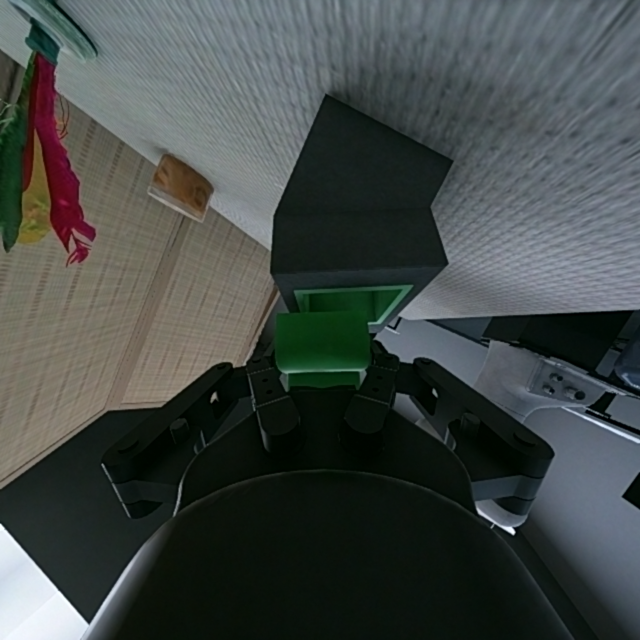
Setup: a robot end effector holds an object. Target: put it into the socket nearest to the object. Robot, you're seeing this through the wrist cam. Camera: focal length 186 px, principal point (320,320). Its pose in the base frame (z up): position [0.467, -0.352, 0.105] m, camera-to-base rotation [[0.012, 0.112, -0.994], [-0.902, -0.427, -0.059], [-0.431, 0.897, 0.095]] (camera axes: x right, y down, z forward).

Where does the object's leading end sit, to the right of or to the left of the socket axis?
left

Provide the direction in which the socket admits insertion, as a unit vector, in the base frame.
[-0.44, 0.41, -0.79]

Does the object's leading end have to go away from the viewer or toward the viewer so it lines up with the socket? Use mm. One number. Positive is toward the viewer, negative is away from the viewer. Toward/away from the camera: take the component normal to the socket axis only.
10.4

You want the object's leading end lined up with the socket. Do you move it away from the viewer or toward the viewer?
toward

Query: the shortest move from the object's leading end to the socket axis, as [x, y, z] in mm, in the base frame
[11.0, -15.4, -14.2]

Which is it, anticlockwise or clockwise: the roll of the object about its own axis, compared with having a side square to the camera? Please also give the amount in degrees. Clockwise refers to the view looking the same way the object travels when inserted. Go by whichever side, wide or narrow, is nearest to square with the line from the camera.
1° anticlockwise

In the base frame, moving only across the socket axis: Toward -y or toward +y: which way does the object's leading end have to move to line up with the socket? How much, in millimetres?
15.4 mm -y

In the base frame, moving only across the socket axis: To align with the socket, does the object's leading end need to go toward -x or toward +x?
+x

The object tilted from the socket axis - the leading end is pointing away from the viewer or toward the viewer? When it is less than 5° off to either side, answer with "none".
none

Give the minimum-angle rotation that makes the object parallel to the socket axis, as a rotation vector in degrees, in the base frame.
[1, 0, -1]

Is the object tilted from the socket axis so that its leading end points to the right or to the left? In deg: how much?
1° right

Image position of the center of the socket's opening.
(346,310)

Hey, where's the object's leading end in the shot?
(321,326)

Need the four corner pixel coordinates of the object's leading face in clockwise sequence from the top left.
(275,313), (366,310), (354,335), (291,337)

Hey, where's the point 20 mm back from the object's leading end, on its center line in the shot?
(322,349)

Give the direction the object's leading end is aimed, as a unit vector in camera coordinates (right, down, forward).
[-0.02, -0.94, 0.35]

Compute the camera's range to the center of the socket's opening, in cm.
15.1 cm

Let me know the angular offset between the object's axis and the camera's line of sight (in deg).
71

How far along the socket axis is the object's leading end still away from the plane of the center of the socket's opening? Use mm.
8.2 mm

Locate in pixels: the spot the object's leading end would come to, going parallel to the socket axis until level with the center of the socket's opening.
(321,317)

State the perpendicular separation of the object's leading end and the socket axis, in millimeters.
23.6

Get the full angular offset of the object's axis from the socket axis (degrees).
1
